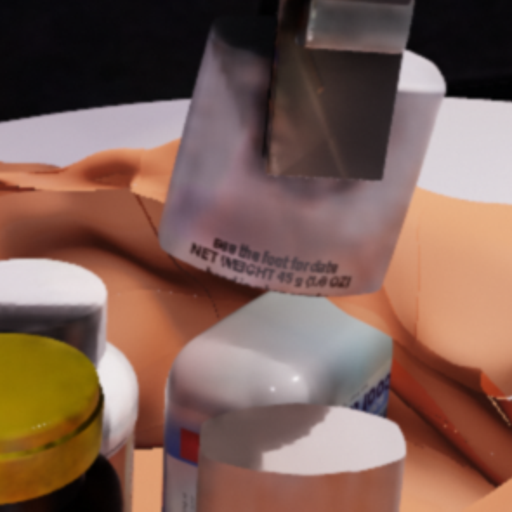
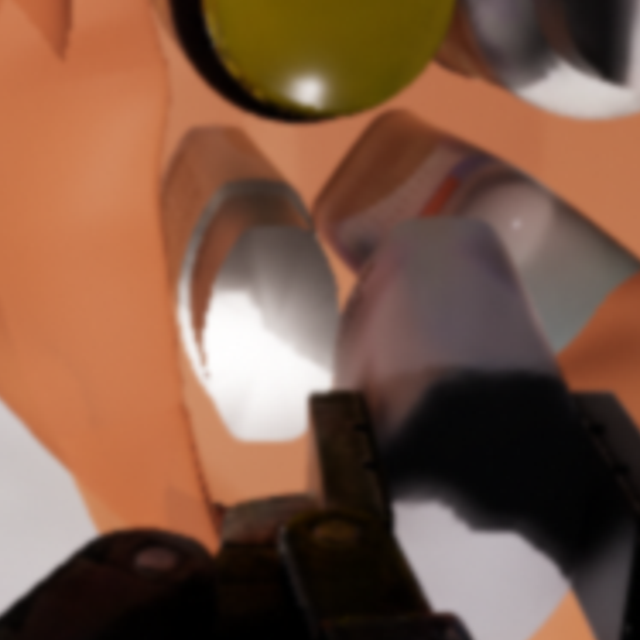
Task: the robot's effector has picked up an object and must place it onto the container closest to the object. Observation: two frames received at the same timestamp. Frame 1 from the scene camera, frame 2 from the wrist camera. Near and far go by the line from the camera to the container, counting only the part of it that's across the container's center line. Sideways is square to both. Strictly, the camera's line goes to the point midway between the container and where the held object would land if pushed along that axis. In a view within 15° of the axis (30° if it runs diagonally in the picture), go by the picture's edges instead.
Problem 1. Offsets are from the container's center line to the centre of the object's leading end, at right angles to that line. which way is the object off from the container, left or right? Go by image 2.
right
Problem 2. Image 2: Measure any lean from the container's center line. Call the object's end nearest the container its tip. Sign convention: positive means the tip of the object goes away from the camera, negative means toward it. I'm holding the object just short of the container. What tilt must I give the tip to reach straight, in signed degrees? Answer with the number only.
5
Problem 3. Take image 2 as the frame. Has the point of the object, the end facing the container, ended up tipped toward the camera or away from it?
Toward the camera
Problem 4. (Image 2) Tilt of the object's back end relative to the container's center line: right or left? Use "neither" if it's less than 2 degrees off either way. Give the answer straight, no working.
Left
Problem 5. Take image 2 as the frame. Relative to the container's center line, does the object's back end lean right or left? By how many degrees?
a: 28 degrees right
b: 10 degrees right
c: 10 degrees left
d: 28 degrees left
c
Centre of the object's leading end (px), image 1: [271, 252]
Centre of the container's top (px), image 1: [302, 436]
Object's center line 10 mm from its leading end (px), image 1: [283, 210]
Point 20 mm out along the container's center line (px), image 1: [310, 347]
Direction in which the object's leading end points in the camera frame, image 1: [-0.26, 0.87, 0.42]
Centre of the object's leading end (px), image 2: [428, 355]
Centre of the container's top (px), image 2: [273, 337]
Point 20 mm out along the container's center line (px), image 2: [291, 375]
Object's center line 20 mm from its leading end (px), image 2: [447, 423]
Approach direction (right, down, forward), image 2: [-0.06, -0.35, 0.93]
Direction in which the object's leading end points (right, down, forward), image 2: [0.04, -0.51, 0.86]
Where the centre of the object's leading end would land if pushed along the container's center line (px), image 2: [384, 299]
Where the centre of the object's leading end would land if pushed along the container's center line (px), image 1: [262, 384]
